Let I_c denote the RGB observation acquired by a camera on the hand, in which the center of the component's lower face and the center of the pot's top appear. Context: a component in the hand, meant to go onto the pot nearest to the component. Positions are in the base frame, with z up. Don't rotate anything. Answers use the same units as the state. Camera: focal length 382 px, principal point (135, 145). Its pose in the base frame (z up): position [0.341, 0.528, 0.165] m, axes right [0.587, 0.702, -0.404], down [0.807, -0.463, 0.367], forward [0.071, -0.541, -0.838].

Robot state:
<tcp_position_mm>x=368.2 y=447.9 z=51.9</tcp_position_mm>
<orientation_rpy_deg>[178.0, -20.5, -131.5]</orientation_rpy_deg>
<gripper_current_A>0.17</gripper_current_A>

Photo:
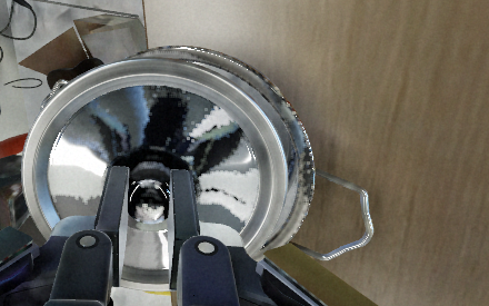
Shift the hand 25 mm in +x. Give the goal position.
x=393.2 y=447.9 z=51.9
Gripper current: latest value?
0.17 A
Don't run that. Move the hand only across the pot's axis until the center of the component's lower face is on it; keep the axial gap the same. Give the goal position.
x=371.8 y=453.2 z=51.9
